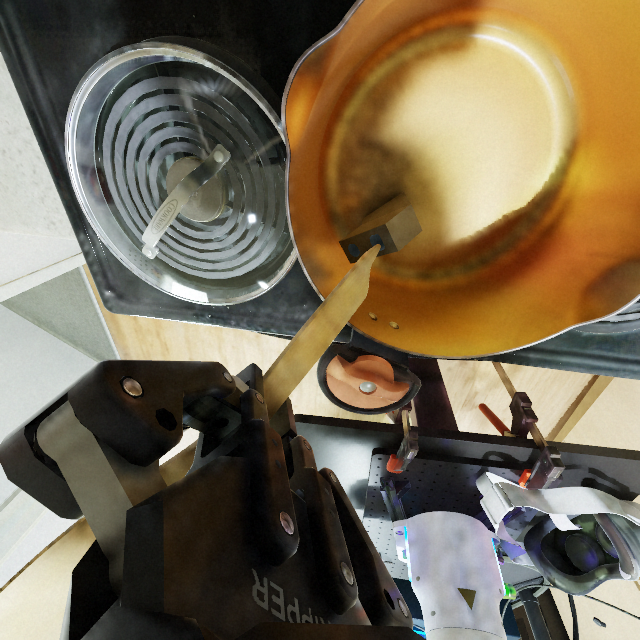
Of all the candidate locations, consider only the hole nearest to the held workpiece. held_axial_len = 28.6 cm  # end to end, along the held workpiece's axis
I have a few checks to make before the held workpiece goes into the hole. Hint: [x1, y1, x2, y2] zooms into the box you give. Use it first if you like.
[330, 190, 430, 290]
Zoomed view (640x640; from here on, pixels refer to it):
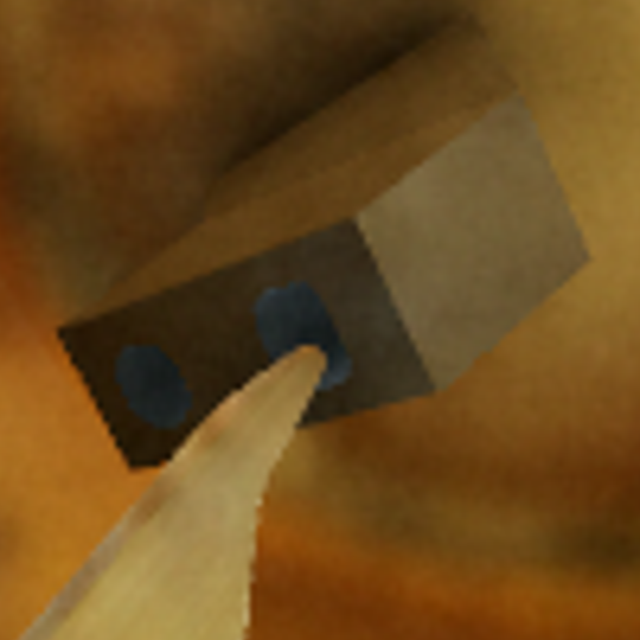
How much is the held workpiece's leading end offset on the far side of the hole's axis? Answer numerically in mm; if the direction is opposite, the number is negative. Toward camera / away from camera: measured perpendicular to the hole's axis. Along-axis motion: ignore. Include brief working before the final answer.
Leading end at [309, 358], hole at [301, 338]
Gap along the axis ≈ 5.1 mm
Pushed straight in, it lands at [333, 338]
Its miss has a component of 25.7 px towards the camera
Scale that way ≈ 5.92 px/mm
Offset = 25.7 / 5.92 = 4.3 mm
So: -4.3
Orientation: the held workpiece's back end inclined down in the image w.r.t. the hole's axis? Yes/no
yes
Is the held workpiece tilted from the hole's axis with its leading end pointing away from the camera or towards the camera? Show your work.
Leading end at [309, 358]
30 mm back along its center line: [190, 500]
If it were straight, that would be at [156, 483]
The difference has a component of 14.0 px towards the camera
At about 5.55 px/mm, that's 14.0 / 5.55 = 2.5 mm
Its back end leans asin(2.5 / 30) = 5° that way, so its leading end points away from the camera
So: away
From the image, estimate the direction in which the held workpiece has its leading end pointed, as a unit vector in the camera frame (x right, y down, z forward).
[0.55, -0.67, 0.50]
